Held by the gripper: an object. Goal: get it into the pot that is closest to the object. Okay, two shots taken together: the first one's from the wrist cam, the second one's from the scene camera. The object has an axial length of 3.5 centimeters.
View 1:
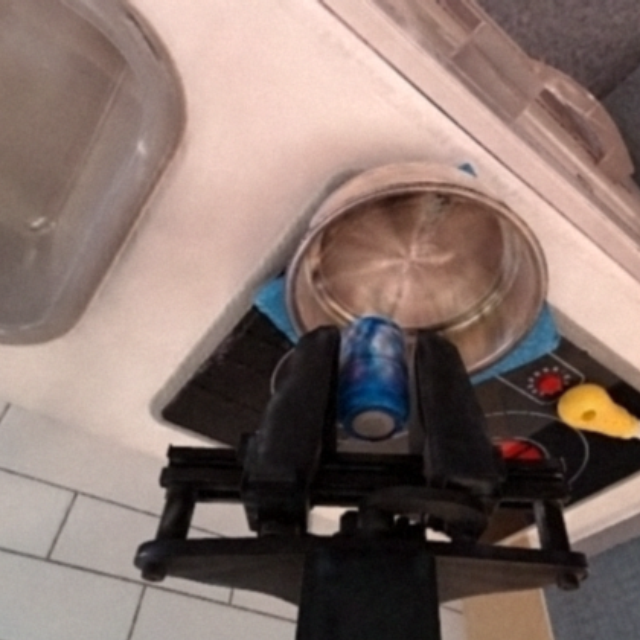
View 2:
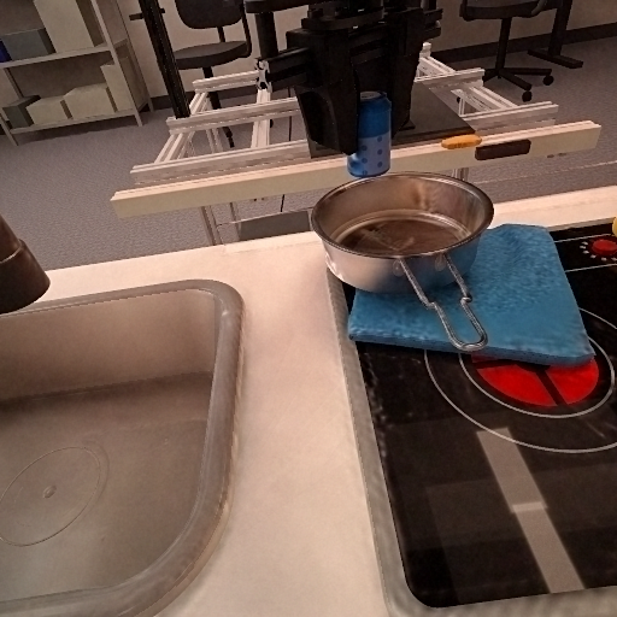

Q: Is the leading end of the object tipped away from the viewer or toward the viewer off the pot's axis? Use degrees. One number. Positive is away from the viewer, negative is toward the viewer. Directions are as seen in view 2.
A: +0.7
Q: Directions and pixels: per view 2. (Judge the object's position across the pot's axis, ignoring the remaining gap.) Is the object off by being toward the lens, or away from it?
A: Toward the lens, 8.0 mm.
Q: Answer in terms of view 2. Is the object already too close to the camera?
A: Yes
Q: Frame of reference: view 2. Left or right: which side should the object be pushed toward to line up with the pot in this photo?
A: right
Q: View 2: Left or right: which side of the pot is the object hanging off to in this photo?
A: left
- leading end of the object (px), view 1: (373, 339)
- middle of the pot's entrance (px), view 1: (415, 302)
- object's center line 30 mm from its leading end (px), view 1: (373, 411)
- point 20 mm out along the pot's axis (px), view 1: (419, 339)
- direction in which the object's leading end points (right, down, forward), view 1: [-0.01, -0.69, 0.72]
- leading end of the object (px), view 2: (368, 169)
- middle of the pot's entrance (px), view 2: (397, 207)
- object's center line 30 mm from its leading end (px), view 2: (367, 106)
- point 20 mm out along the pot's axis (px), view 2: (398, 172)
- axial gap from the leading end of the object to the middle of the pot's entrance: 26.2 mm
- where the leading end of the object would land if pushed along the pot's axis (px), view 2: (370, 215)
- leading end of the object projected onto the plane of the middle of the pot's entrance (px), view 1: (373, 289)
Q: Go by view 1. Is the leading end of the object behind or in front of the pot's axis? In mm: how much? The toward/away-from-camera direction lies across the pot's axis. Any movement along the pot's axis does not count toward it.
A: in front, 7.3 mm
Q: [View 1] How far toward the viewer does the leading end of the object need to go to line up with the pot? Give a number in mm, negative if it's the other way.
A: -7.3
